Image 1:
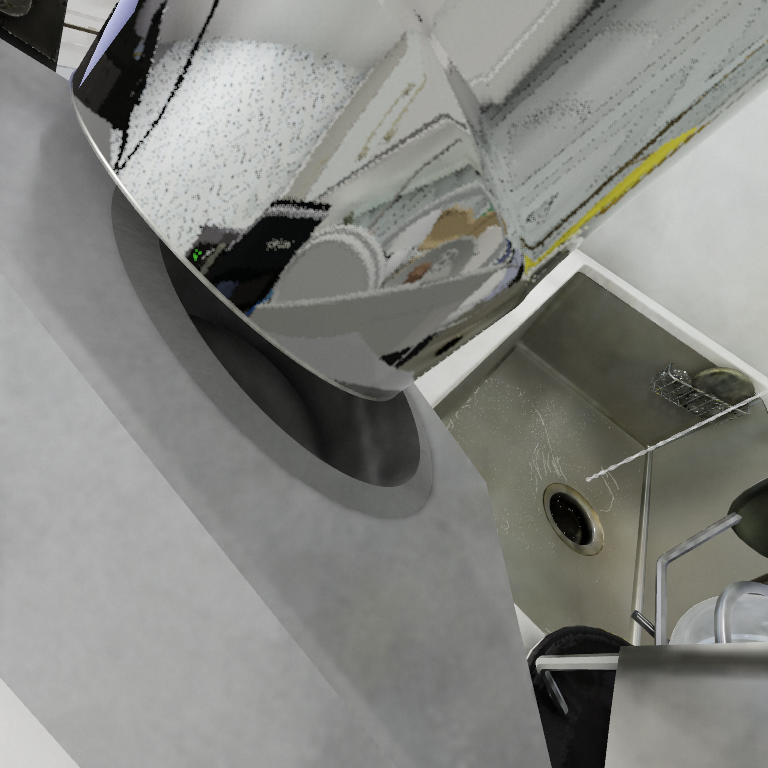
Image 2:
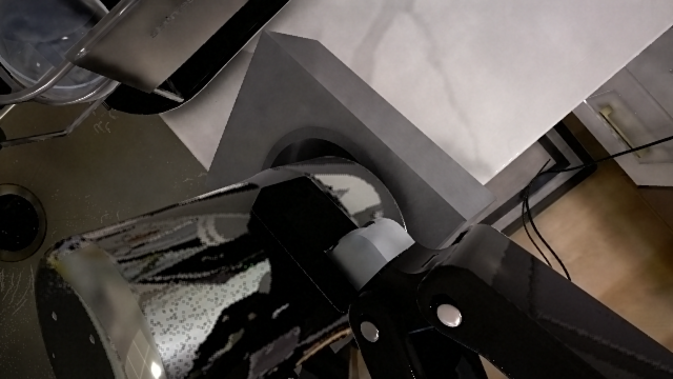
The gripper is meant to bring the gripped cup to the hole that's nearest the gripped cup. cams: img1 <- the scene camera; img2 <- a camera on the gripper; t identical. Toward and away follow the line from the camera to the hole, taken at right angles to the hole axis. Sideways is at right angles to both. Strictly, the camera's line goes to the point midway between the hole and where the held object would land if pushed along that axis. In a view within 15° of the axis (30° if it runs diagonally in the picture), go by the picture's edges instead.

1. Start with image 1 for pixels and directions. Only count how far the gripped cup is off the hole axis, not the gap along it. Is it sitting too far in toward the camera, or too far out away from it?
Too far in toward the camera

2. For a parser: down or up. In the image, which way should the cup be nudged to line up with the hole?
down

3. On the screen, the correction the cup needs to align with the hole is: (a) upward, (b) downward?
(b) downward

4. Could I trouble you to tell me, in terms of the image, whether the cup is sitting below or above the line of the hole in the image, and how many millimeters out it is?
Above, 16.5 mm
